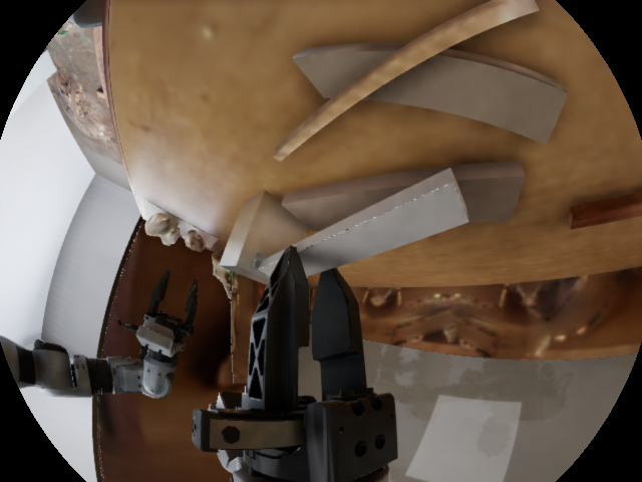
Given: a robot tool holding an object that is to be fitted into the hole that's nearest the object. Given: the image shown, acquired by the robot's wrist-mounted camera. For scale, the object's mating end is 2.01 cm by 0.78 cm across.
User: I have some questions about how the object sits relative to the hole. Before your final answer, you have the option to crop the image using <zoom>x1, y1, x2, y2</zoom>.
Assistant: <zoom>210, 210, 350, 350</zoom>
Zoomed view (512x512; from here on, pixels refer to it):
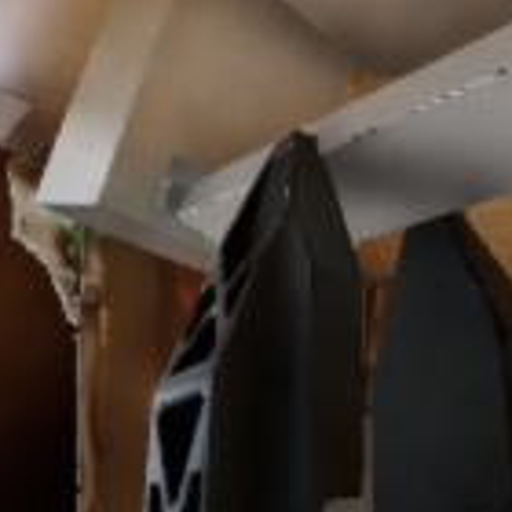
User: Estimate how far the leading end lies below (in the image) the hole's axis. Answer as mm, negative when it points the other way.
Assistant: 5.1
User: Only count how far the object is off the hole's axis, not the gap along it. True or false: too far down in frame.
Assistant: True
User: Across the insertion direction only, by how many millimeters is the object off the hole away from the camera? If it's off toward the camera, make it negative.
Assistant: +2.0 mm
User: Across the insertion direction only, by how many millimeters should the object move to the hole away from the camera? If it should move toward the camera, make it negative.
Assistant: -2.0 mm
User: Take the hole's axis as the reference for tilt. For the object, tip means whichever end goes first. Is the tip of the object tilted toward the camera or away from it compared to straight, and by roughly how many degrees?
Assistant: Away from the camera, 3°
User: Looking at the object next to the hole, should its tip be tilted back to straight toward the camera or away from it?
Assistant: Its tip should be tilted back toward the camera.
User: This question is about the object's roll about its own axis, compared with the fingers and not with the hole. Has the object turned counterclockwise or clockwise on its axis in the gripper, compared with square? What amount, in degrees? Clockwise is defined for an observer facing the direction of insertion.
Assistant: clockwise, 14°
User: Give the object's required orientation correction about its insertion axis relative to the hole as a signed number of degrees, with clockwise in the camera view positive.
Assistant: -11°
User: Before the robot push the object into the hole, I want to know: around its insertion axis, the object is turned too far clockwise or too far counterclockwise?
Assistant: Too far clockwise
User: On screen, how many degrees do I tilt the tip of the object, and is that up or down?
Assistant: 11°, up
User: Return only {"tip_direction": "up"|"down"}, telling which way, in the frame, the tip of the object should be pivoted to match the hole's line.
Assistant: {"tip_direction": "up"}
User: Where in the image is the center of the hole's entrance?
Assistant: (212, 200)
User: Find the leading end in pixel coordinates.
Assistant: (226, 227)
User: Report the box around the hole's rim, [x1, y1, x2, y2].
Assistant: [156, 154, 265, 244]
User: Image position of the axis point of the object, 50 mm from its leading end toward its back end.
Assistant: (387, 167)
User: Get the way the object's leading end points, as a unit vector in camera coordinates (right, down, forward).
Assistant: [-0.63, 0.28, 0.72]
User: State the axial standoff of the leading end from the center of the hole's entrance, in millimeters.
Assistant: 1.8 mm
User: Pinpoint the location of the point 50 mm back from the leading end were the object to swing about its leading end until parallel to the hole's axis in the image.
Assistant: (404, 235)
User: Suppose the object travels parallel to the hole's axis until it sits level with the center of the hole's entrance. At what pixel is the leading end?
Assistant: (221, 227)
